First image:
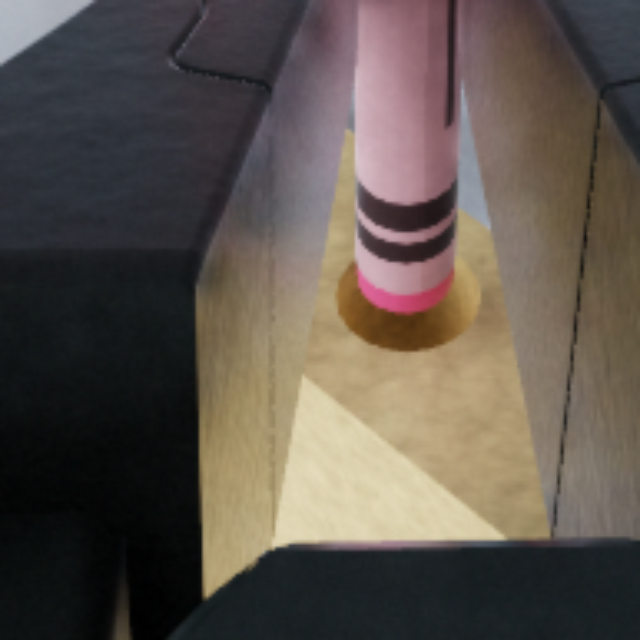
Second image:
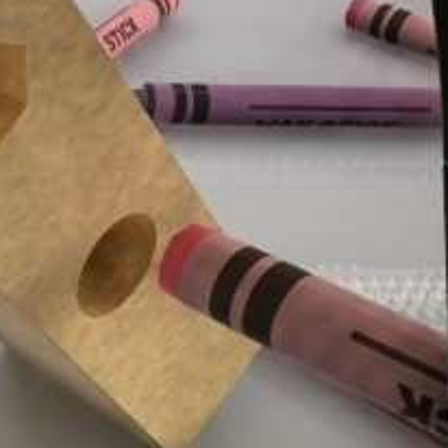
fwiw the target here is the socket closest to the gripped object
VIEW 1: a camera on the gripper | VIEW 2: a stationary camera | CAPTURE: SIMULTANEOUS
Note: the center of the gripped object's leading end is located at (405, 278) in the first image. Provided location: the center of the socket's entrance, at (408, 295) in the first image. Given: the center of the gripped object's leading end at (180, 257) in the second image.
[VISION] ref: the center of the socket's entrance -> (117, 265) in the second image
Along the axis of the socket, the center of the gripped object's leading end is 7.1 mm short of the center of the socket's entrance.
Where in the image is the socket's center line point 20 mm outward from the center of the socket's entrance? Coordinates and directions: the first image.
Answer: (412, 126)
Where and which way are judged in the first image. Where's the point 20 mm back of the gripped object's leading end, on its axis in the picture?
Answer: (407, 112)
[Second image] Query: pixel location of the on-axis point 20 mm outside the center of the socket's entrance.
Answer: (272, 356)
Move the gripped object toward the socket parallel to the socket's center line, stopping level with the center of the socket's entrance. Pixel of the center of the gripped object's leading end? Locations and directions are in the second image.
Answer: (127, 228)
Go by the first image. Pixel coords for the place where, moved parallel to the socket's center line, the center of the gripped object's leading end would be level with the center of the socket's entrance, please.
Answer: (404, 336)
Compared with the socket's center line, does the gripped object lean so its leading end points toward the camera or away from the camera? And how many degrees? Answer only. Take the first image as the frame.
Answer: Away, 3°
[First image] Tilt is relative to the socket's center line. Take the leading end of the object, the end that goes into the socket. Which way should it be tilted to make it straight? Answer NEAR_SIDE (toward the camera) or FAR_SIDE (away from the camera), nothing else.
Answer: NEAR_SIDE
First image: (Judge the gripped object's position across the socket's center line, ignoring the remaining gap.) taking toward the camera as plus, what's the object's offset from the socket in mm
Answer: +4.6 mm
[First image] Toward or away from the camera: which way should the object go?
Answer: Away from the camera
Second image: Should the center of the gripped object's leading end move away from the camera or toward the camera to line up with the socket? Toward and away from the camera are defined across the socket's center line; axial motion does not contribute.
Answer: Away
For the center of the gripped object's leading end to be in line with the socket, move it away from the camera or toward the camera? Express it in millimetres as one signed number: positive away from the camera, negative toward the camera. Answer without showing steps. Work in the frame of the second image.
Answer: 2.3
